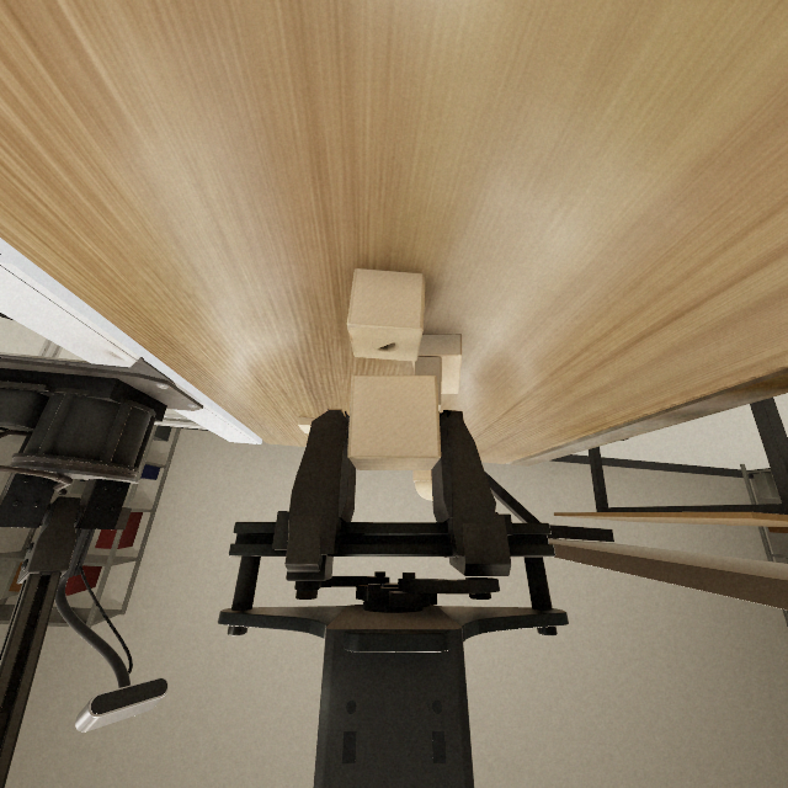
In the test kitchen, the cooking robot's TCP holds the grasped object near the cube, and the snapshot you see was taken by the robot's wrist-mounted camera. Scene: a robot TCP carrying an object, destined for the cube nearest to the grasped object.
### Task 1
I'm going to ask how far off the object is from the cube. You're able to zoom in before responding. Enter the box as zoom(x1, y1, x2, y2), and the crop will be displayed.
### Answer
zoom(210, 280, 490, 560)
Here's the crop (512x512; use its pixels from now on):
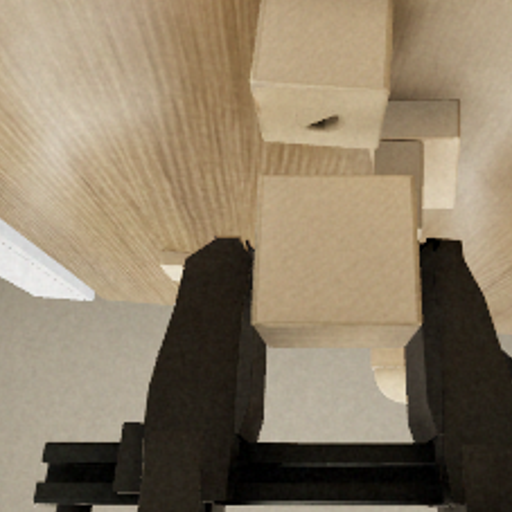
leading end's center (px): (337, 201)
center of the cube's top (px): (319, 120)
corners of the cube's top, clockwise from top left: (248, 83), (390, 93), (378, 151), (260, 143)
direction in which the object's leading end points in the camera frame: [0.00, -0.94, 0.35]
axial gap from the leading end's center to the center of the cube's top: 23.7 mm
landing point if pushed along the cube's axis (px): (344, 106)

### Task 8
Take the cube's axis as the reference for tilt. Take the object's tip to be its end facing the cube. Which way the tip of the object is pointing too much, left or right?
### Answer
It points too much to the left.

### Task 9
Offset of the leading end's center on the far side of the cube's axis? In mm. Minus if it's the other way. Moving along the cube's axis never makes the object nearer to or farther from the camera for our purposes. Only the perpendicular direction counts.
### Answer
-7.8

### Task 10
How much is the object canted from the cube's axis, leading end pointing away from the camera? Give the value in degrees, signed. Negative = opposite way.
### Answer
0.6

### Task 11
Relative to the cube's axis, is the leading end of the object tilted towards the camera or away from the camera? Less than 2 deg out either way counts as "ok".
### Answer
ok

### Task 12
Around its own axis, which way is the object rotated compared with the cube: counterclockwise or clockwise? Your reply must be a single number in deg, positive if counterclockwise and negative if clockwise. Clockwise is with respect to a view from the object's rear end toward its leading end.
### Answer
1.3

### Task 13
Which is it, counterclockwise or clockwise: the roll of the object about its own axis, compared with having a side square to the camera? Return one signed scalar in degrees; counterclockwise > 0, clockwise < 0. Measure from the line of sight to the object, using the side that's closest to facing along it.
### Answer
-0.3

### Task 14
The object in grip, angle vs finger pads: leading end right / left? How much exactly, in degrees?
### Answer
left, 0.3 deg
